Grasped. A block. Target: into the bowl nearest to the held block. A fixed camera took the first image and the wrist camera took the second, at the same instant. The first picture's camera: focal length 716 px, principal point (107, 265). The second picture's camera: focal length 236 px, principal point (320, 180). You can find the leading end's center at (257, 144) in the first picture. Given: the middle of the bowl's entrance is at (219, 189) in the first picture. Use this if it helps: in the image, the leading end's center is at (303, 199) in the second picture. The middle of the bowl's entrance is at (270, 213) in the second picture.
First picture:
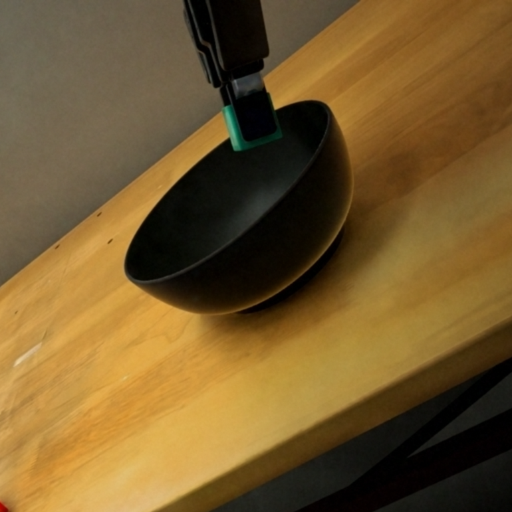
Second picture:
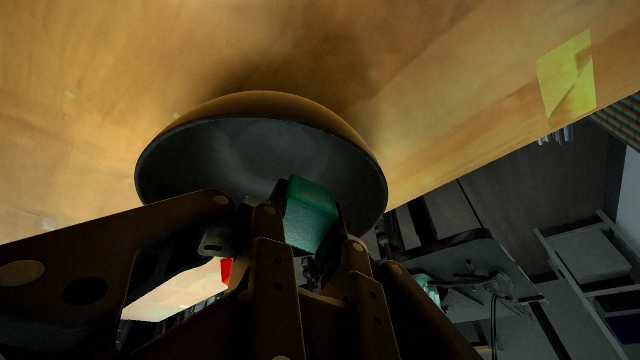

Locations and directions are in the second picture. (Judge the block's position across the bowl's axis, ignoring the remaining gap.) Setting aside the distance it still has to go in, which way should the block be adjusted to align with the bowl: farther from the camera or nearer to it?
Farther

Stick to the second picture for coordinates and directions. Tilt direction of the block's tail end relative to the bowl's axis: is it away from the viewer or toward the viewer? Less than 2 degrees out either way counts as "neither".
Toward

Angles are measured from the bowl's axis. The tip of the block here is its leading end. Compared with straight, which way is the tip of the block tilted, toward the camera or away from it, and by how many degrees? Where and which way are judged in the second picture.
Away from the camera, 26°

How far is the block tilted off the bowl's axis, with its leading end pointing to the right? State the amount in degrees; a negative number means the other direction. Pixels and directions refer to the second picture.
2
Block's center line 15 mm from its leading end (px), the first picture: (250, 121)
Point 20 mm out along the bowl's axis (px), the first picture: (200, 167)
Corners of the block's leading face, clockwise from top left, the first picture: (233, 151), (273, 138), (283, 137), (241, 151)
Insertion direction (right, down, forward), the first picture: [0.67, 0.68, 0.29]
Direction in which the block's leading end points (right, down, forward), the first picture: [0.32, 0.94, 0.14]
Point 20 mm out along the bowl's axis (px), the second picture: (267, 238)
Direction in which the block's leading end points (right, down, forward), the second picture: [-0.06, -0.40, 0.92]
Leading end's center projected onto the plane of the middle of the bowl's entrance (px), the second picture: (303, 189)
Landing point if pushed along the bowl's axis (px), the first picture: (265, 154)

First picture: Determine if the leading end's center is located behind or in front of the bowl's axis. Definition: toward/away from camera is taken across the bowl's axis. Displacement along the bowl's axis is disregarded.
In front

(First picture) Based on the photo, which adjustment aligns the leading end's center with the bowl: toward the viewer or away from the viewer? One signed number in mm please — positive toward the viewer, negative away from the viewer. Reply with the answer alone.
-6
